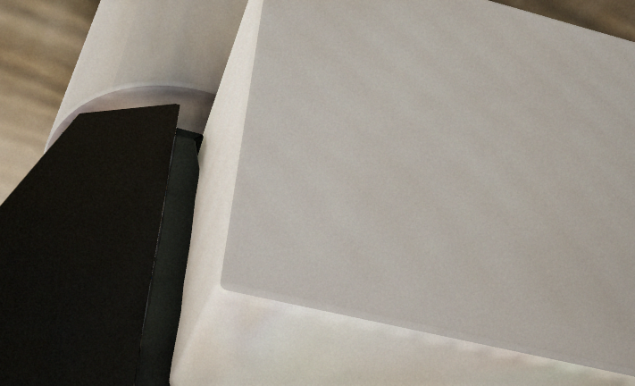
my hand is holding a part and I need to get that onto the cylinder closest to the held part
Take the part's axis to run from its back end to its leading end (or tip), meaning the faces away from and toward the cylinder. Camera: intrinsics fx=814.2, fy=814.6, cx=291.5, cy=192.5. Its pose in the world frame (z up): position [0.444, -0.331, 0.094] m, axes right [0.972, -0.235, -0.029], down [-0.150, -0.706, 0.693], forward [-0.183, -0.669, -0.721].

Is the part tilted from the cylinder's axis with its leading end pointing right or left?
right
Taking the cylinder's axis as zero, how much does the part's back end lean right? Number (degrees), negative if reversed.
-2
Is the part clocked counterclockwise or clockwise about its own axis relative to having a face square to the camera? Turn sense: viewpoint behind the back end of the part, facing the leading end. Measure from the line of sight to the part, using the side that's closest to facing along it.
clockwise
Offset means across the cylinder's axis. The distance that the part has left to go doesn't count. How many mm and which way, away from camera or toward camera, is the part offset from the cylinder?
4.0 mm toward the camera.
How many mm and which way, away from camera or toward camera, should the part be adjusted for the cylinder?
4.0 mm away from the camera.
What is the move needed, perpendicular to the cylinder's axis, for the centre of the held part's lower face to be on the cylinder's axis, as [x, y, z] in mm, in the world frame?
[-16.7, 1.7, 0.0]
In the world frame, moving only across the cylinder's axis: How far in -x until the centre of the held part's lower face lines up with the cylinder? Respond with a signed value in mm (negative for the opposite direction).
16.7
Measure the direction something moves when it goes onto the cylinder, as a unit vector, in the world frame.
[0.00, 0.00, -1.00]
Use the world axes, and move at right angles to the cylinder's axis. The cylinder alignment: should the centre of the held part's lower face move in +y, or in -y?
+y
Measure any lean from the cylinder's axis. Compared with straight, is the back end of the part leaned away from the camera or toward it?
Away from the camera
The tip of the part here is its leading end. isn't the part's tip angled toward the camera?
yes
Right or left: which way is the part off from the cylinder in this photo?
It's off to the right.
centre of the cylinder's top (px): [175, 193]
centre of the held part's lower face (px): [329, 216]
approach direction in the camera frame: [0.03, -0.69, 0.72]
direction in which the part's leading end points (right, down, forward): [0.08, -0.79, 0.60]
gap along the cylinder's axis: 5.3 mm
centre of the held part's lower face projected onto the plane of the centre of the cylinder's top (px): [329, 180]
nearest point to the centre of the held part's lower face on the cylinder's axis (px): [169, 228]
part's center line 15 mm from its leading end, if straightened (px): [330, 337]
